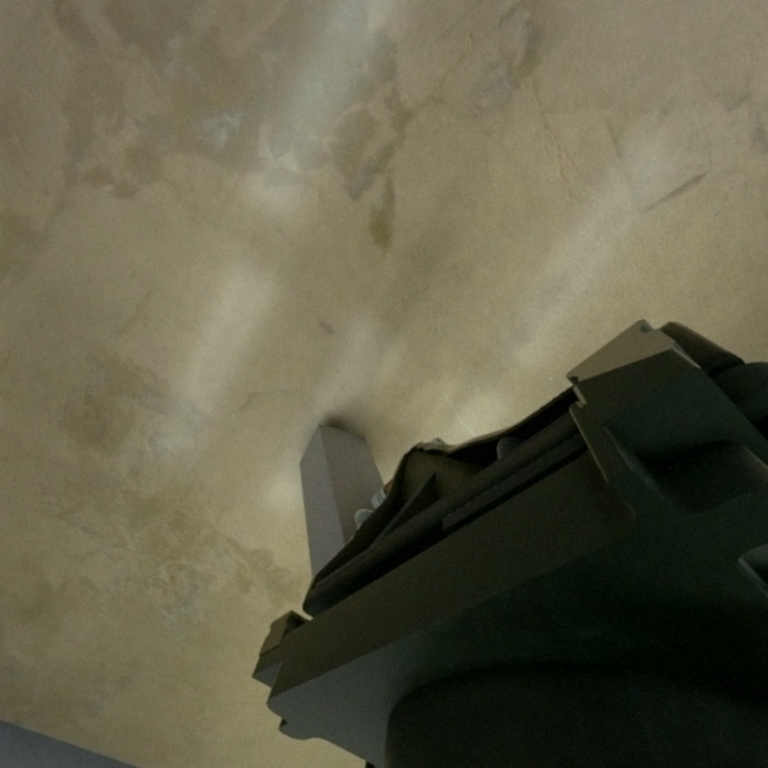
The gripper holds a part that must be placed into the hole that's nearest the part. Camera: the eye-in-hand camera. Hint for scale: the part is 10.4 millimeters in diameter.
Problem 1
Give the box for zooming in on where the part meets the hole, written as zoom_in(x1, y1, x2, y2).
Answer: zoom_in(320, 470, 420, 570)
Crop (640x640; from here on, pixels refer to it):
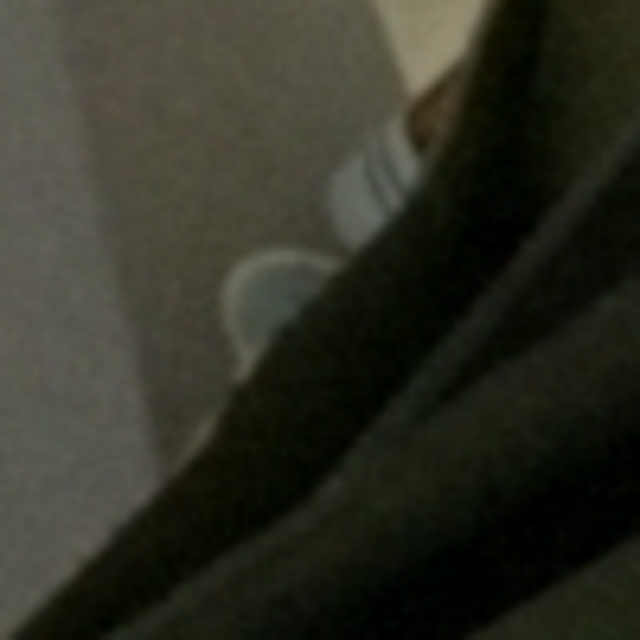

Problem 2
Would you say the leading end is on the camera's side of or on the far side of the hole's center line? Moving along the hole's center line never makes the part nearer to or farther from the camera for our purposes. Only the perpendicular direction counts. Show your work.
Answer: Leading end at [380, 236], hole at [330, 341]
Gap along the axis ≈ 4.7 mm
Pushed straight in, it lands at [350, 285]
Its miss has a component of 57.8 px away from the camera
Scale that way ≈ 8.74 px/mm
Offset = 57.8 / 8.74 = 6.6 mm
Final answer: far side

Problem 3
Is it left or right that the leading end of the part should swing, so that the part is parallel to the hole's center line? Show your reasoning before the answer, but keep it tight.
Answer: Leading end at [380, 236]
10 mm back along its center line: [472, 148]
If it were straight, that would be at [443, 129]
The difference has a component of 34.2 px right
At about 14.5 px/mm, that's 34.2 / 14.5 = 2.4 mm
Its tail end leans asin(2.4 / 10) = 14° that way, so its leading end points left
Final answer: right
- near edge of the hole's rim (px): [295, 400]
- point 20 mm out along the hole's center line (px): [462, 121]
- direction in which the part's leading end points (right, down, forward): [-0.65, 0.71, 0.27]
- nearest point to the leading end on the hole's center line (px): [360, 290]
